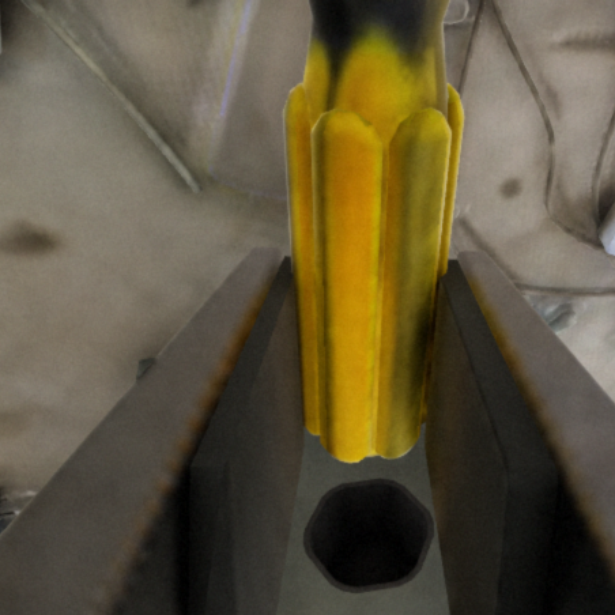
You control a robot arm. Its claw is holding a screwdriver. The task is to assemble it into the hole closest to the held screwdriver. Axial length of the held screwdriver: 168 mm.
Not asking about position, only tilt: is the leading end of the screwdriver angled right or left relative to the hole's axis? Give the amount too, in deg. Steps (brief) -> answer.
Leading end at (365, 425)
50 mm back along its center line: (375, 81)
If it were straight, that would be at (345, 87)
The difference has a component of 31.2 px right
At about 10.08 px/mm, that's 31.2 / 10.08 = 3.1 mm
Its rear end leans asin(3.1 / 50) = 4° that way, so its leading end points left
Answer: left, 4 degrees

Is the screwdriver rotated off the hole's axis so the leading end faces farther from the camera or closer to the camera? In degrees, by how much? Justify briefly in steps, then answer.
Leading end at (365, 425)
50 mm back along its center line: (375, 81)
If it were straight, that would be at (345, 87)
The difference has a component of 6.6 px farther from the camera
At about 3.91 px/mm, that's 6.6 / 3.91 = 1.7 mm
Its rear end leans asin(1.7 / 50) = 2° that way, so its leading end points closer to the camera
Answer: closer, 2 degrees

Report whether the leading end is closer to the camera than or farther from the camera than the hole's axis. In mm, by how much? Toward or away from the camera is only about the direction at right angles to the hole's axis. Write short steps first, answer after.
Leading end at (365, 425), hole at (369, 531)
Gap along the axis ≈ 27.1 mm
Pushed straight in, it lands at (371, 530)
Its miss has a component of 1.3 px farther from the camera
Scale that way ≈ 5.12 px/mm
Offset = 1.3 / 5.12 = 0.3 mm
Answer: farther, 0.3 mm
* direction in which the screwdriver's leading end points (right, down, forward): [-0.05, 0.78, 0.62]
